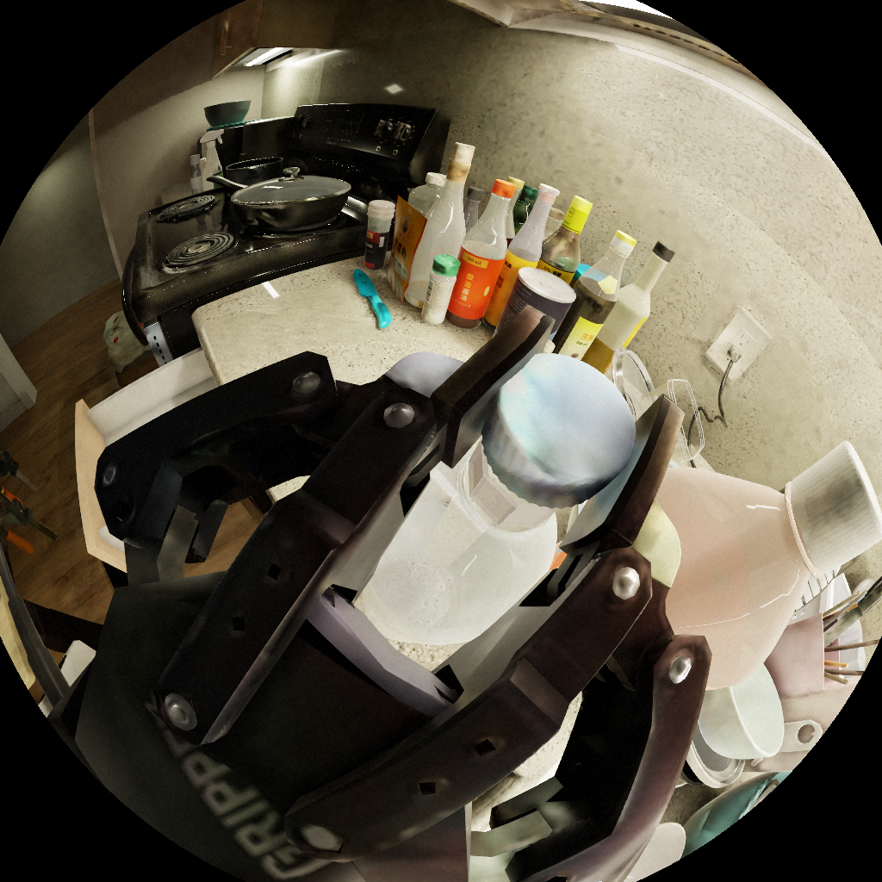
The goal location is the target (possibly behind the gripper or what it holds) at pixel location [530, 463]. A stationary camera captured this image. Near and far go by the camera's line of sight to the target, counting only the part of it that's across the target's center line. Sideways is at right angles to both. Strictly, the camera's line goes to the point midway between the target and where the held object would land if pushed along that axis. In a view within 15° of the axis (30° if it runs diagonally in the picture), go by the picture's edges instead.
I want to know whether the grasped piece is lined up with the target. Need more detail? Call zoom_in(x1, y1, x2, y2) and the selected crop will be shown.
zoom_in(440, 360, 620, 540)
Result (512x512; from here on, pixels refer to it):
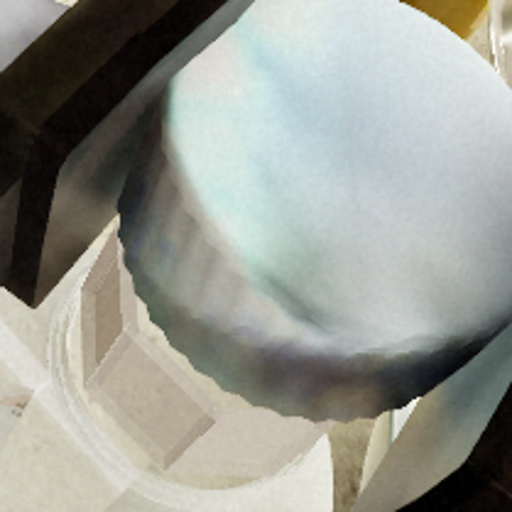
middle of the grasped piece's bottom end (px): (306, 237)
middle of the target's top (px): (256, 292)
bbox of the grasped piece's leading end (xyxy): [116, 81, 475, 425]
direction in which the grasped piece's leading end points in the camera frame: [-0.09, 0.49, 0.87]
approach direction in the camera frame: [-0.21, 0.56, 0.80]
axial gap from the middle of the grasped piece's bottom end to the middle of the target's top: 0.0068 m
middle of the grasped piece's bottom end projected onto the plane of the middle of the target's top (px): (271, 280)
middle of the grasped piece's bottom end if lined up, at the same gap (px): (291, 249)
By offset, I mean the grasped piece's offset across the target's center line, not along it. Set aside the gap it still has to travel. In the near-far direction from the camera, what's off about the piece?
It's too far from the camera.
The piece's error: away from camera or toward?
Away from the camera.
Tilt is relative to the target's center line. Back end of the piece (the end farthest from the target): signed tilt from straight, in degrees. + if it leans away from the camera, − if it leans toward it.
-9°
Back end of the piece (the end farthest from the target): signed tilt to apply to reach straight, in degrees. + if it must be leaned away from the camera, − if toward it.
9°
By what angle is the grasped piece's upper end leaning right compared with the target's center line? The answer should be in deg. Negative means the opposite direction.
-2
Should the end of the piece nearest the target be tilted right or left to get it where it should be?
left
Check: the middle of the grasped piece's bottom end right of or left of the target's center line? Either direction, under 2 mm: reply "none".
none
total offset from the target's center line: 0.0023 m
